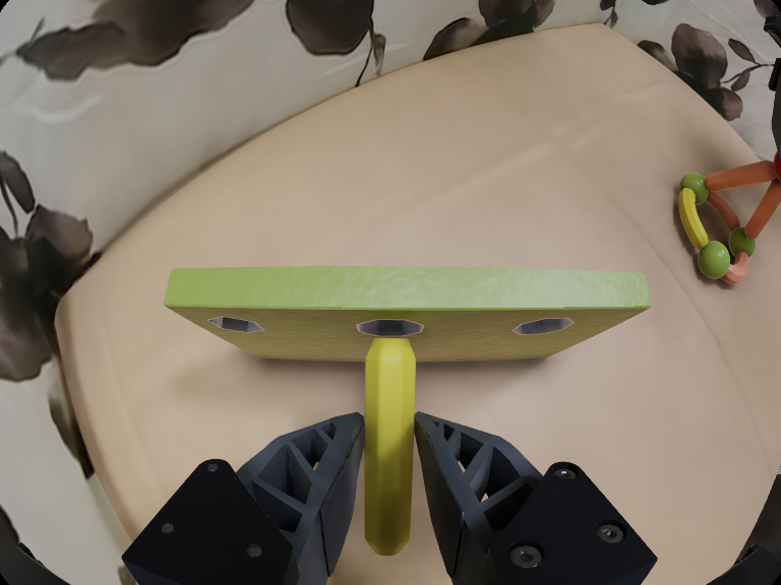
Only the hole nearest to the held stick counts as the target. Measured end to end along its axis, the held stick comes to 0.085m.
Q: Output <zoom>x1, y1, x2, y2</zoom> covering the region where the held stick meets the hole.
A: <zoom>270, 290, 520, 540</zoom>
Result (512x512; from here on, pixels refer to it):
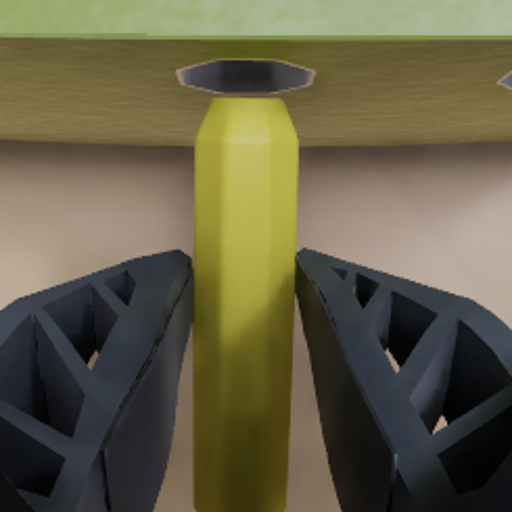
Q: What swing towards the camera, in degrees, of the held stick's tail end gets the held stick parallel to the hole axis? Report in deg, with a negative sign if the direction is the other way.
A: +12
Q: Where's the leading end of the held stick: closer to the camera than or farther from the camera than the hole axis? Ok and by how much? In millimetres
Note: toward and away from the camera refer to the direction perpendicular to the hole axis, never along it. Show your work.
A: Leading end at (247, 98), hole at (245, 78)
Gap along the axis ≈ 3.0 mm
Pushed straight in, it lands at (247, 81)
Its miss has a component of 3.1 px farther from the camera
Scale that way ≈ 1.47 px/mm
Offset = 3.1 / 1.47 = 2.1 mm
=> Farther, 2.1 mm
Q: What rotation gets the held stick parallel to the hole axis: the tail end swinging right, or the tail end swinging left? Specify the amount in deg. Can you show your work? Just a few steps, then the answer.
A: Leading end at (247, 98)
50 mm back along its center line: (242, 372)
If it were straight, that would be at (246, 389)
The difference has a component of 4.7 px left
At about 5.89 px/mm, that's 4.7 / 5.89 = 0.8 mm
Its tail end leans asin(0.8 / 50) = 1° that way, so its leading end points right
=> Right, 1°
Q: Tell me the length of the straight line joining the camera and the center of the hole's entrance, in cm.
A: 11.6 cm
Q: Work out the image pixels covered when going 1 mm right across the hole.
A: 5.9
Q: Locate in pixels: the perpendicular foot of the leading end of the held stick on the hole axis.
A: (245, 95)
